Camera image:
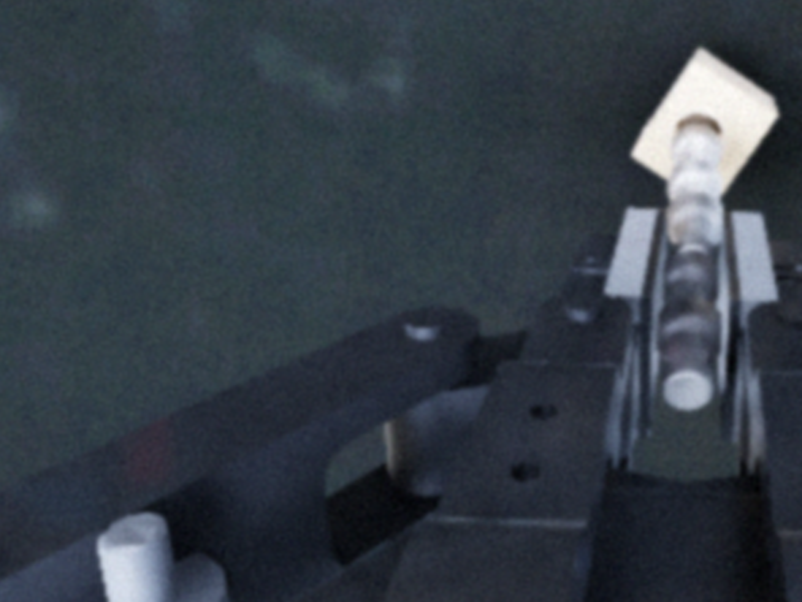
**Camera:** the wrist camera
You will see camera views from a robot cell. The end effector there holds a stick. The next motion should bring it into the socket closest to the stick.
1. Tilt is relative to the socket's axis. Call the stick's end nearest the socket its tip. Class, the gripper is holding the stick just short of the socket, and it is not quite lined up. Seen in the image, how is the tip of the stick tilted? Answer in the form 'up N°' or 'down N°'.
up 15°
